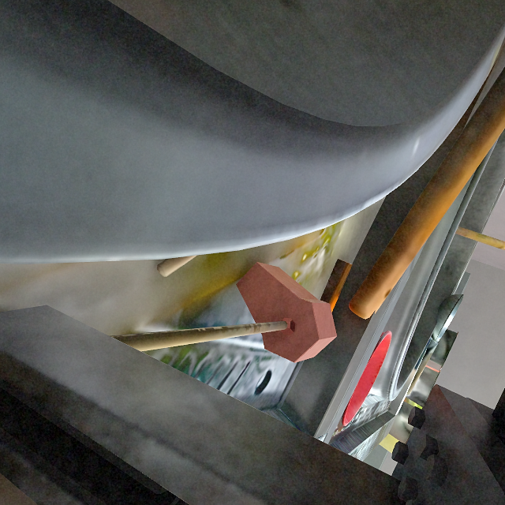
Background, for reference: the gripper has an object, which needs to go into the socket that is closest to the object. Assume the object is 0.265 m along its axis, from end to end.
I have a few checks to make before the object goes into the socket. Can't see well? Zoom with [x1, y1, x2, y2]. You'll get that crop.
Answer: [230, 270, 330, 370]
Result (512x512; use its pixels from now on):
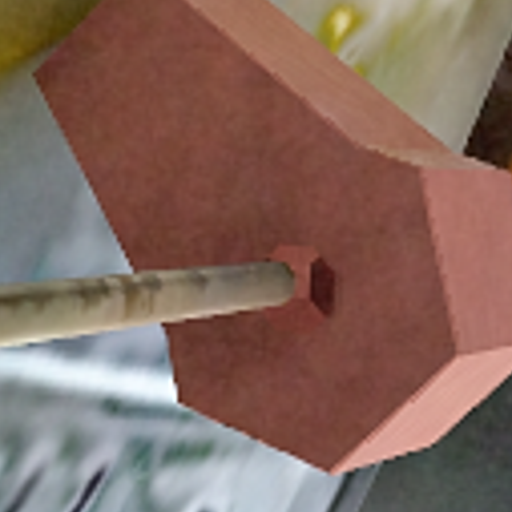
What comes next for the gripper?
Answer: It's lined up and straight, so guide it straight in.
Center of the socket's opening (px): (294, 288)
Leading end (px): (280, 281)
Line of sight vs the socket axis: 25°
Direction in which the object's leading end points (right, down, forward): [0.52, 0.12, 0.85]
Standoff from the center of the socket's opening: 0.5 mm
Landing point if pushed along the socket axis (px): (282, 281)
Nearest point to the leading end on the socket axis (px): (292, 289)
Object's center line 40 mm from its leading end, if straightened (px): (90, 296)
